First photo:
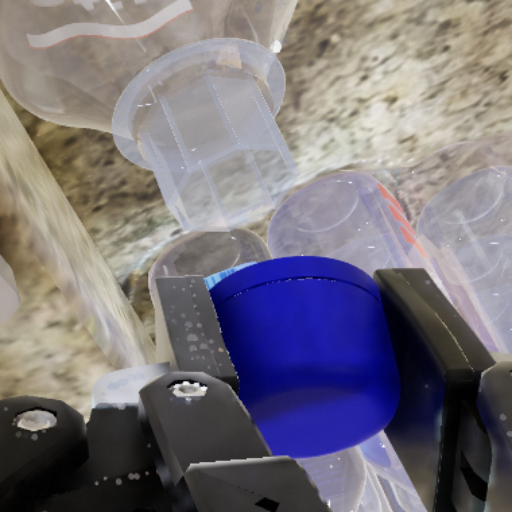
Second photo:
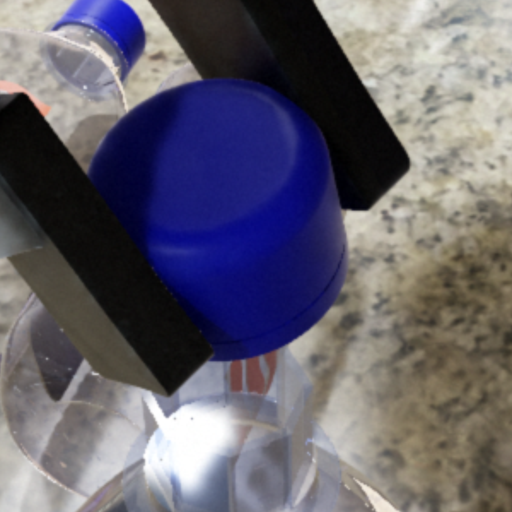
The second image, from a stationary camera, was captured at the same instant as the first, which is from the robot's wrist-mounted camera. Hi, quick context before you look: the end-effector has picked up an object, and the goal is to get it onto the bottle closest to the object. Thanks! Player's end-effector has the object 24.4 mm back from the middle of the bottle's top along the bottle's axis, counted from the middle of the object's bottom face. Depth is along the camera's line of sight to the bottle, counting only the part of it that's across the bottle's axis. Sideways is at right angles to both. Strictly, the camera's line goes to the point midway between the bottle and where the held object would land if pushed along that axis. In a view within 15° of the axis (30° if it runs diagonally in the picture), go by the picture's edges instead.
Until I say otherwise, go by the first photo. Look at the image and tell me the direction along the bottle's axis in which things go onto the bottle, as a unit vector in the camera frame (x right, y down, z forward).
[-0.24, -0.80, 0.55]

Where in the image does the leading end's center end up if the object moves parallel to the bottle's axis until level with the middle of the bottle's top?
(236, 195)

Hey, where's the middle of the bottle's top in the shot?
(233, 189)

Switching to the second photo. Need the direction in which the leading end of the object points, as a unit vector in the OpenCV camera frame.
[0.15, 0.53, 0.84]

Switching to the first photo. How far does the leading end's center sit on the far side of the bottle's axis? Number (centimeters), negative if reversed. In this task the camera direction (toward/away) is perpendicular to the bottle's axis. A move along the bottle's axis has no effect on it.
+0.20

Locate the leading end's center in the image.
(286, 310)

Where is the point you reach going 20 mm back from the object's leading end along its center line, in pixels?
(305, 420)

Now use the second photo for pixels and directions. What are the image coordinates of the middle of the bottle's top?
(227, 389)

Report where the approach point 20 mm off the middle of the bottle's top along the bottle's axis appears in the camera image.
(222, 287)

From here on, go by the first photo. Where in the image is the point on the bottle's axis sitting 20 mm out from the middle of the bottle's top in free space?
(274, 282)

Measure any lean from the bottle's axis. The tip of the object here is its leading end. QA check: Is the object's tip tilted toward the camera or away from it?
The tip is tilted 6° away from the camera.

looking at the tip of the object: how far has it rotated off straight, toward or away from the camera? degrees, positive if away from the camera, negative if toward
+6°

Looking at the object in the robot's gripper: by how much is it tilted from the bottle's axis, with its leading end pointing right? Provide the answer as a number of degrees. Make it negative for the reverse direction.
+11

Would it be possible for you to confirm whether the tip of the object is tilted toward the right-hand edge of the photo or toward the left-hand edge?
It is tilted toward the right-hand edge.

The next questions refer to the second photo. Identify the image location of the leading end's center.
(235, 266)

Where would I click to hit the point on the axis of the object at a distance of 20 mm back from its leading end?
(200, 160)

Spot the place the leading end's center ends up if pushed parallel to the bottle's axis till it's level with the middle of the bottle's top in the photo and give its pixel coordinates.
(240, 393)
